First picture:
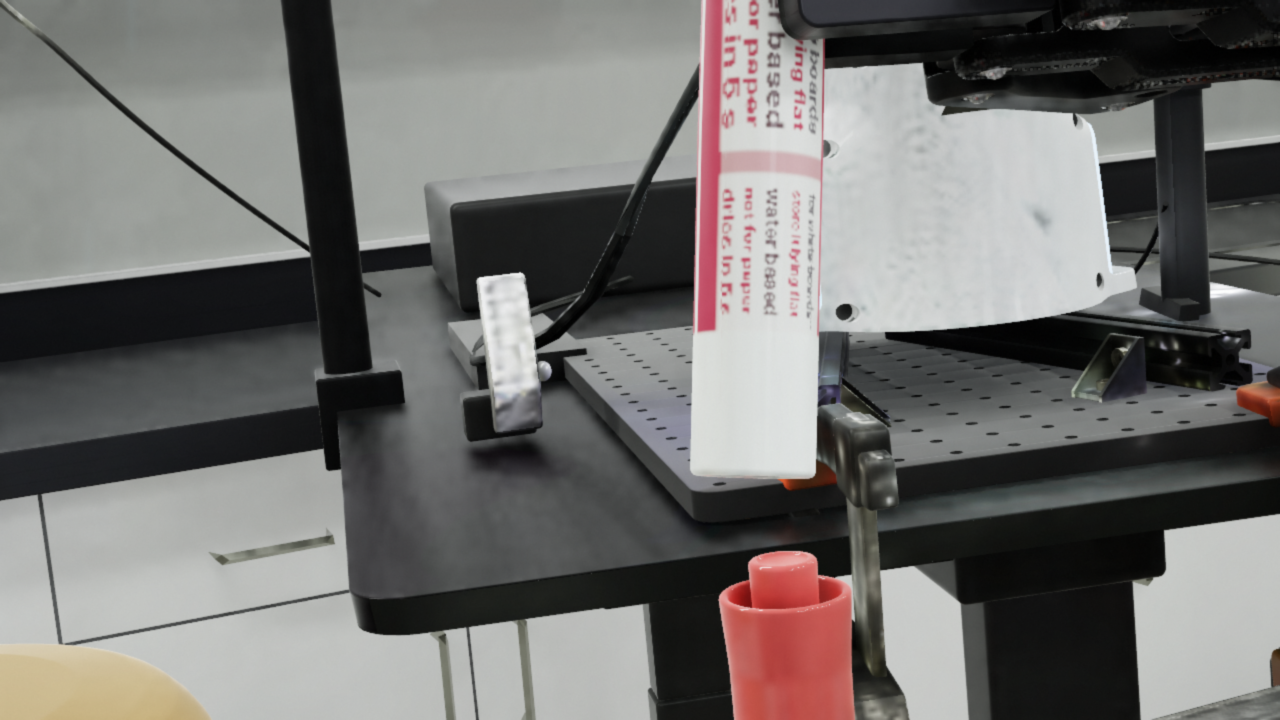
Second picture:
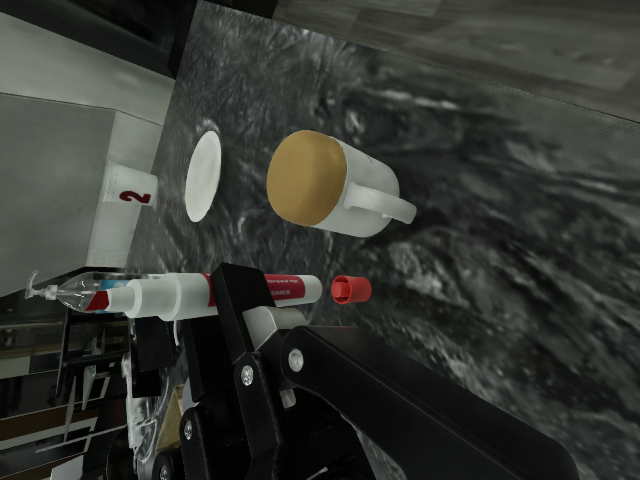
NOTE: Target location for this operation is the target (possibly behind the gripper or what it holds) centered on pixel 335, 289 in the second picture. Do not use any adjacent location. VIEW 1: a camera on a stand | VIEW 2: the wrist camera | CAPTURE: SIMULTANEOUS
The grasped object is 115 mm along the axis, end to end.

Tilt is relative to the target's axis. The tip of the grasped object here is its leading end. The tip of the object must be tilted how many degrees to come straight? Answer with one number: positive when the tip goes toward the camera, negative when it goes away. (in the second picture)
+15.0°
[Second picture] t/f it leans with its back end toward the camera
true
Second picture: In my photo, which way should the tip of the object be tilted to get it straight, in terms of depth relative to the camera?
Toward the camera
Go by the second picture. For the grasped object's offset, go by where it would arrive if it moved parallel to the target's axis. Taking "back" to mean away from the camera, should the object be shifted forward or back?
forward
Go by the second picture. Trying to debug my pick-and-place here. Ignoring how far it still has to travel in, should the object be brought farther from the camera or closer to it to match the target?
Closer
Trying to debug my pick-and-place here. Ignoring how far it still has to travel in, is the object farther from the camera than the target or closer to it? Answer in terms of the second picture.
Farther
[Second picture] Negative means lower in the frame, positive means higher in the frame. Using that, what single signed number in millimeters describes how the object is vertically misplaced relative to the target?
+0.8 mm
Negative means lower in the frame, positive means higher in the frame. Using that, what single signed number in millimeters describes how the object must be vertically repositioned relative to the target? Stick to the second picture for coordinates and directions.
-0.8 mm
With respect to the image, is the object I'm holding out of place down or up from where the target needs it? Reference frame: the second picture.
up
